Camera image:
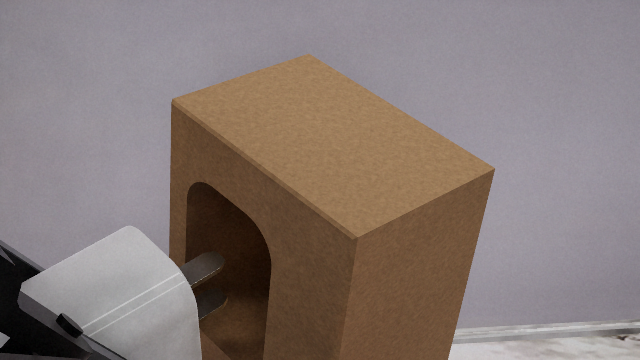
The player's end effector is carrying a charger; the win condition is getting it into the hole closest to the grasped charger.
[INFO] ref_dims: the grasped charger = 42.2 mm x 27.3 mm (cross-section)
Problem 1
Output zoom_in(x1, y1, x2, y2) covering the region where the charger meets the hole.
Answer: zoom_in(70, 50, 380, 360)
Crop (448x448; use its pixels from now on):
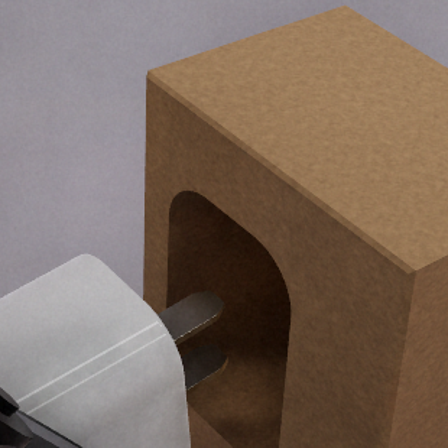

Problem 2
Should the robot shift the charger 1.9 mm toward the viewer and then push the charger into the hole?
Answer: Not yet. That move goes the wrong way. Swing the charger's rear end 5 deg toward the top of the picture and 6 deg toward the viewer, pivoting on its leading end. Turn it 2 deg anticlockwise, as seen from its rear end. Move the charger 1.9 mm away from the viewer. Then push it straight in.

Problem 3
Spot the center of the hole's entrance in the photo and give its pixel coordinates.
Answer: (223, 331)

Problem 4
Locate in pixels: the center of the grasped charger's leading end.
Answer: (220, 326)

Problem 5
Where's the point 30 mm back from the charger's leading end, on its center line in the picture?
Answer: (61, 423)

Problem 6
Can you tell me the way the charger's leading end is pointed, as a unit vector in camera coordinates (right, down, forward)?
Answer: [0.74, -0.43, 0.51]

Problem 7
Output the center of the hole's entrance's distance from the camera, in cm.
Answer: 23.0 cm

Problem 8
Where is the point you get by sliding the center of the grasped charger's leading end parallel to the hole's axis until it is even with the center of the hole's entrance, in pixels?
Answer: (226, 323)

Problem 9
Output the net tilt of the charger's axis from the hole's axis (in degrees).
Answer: 8 deg
